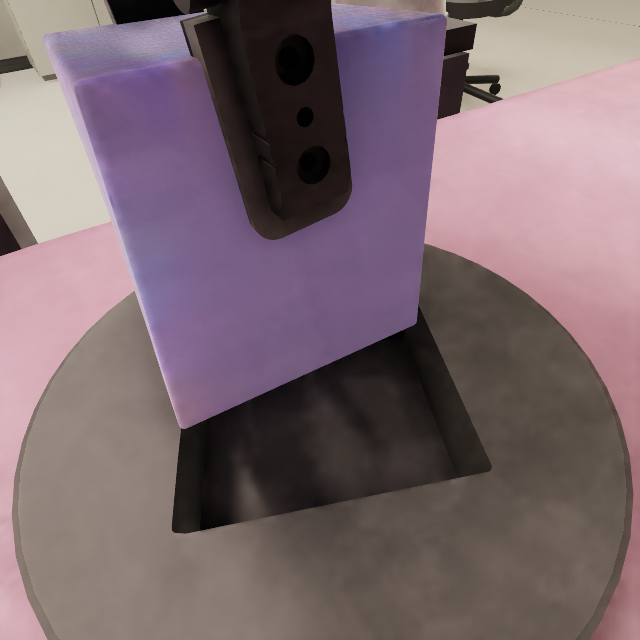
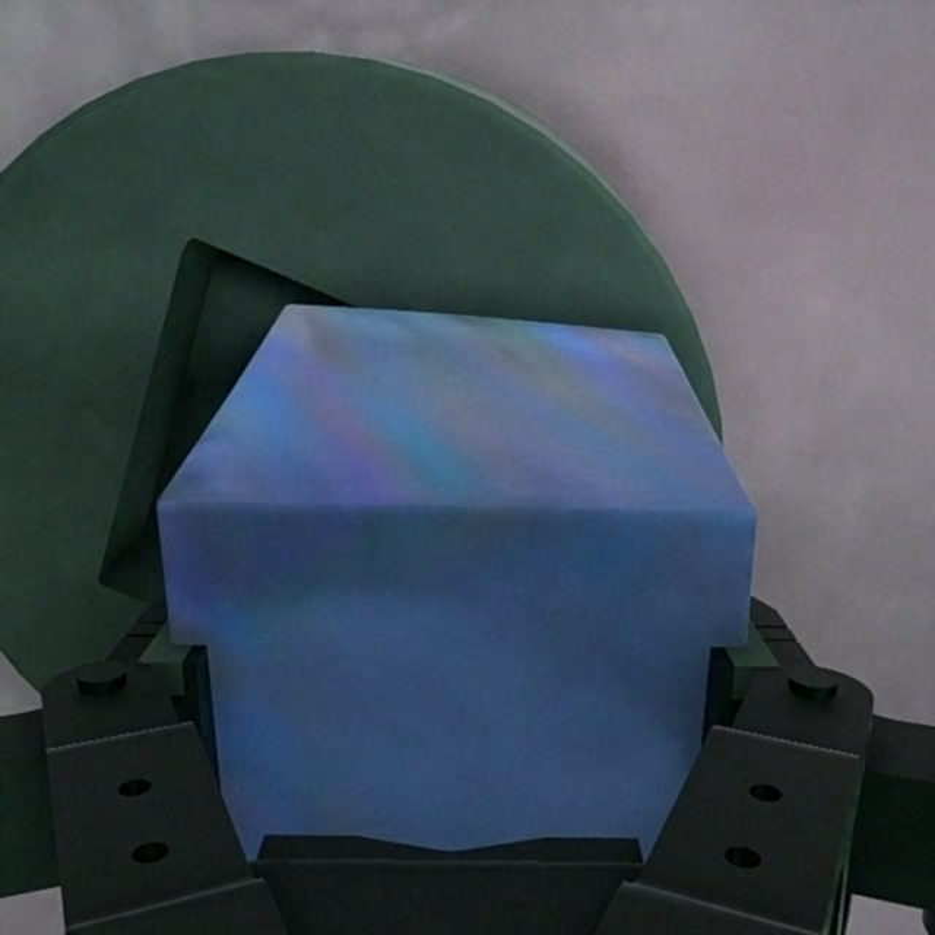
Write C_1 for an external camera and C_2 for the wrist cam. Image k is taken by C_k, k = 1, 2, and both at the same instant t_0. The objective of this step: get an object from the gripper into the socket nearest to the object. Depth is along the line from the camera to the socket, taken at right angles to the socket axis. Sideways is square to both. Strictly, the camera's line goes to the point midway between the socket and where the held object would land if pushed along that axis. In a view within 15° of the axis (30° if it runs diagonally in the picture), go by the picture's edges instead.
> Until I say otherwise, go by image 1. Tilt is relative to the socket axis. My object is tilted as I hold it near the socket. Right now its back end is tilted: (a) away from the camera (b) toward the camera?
a
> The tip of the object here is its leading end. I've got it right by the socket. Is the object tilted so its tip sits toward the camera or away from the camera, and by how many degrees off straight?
Tip toward the camera, 4°
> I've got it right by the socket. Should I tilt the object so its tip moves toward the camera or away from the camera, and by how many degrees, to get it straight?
Tip away from the camera, 4°
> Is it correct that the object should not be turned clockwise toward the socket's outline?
No
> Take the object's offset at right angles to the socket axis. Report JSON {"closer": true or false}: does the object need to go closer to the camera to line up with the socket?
{"closer": true}
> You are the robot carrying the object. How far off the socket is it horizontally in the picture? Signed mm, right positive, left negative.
-12.5 mm
